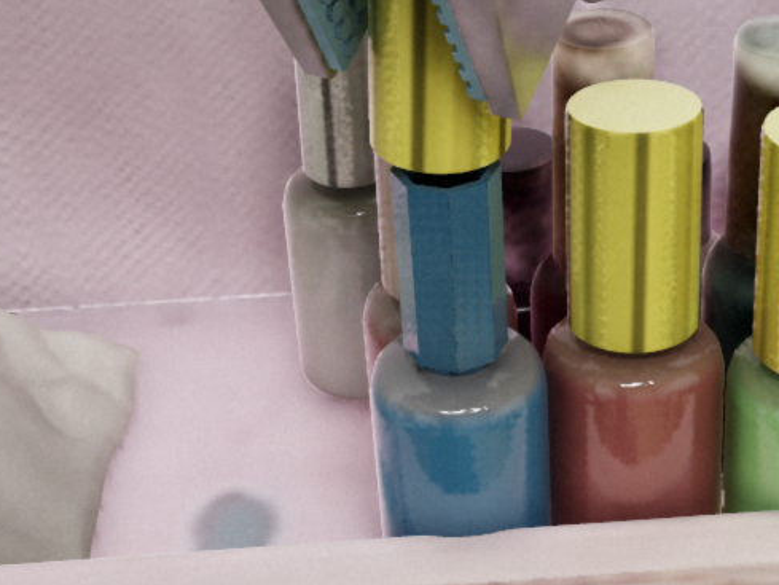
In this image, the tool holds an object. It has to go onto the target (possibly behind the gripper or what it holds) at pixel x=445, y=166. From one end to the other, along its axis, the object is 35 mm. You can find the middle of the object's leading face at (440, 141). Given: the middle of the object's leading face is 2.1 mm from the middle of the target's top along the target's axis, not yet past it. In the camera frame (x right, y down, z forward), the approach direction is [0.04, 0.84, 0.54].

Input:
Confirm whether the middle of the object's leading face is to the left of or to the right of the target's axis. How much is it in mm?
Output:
left, 0.5 mm
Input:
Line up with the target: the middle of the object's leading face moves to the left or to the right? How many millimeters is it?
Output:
right, 0.5 mm
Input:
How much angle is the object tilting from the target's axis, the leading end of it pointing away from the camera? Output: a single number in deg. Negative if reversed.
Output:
0
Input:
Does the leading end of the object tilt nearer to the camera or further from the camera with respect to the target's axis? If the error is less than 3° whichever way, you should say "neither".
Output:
neither
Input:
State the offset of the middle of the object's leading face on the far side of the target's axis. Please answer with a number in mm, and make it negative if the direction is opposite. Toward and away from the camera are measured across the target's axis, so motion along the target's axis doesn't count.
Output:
4.1
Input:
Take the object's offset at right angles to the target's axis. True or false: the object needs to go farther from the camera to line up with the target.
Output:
False
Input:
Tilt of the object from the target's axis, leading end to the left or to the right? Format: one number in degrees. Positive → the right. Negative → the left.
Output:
-3
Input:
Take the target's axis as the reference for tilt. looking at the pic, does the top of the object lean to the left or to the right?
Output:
right
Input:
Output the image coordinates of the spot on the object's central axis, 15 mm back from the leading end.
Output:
(440, 49)
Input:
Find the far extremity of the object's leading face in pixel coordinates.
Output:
(438, 109)
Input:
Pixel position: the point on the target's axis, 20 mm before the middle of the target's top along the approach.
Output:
(437, 42)
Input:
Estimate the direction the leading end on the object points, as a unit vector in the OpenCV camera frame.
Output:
[-0.01, 0.84, 0.55]
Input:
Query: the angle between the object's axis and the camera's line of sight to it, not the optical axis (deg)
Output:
62°
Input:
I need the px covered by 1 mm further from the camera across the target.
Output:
3.2
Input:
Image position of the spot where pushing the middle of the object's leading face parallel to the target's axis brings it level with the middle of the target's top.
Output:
(440, 153)
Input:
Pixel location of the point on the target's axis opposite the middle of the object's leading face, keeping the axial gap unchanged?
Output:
(444, 154)
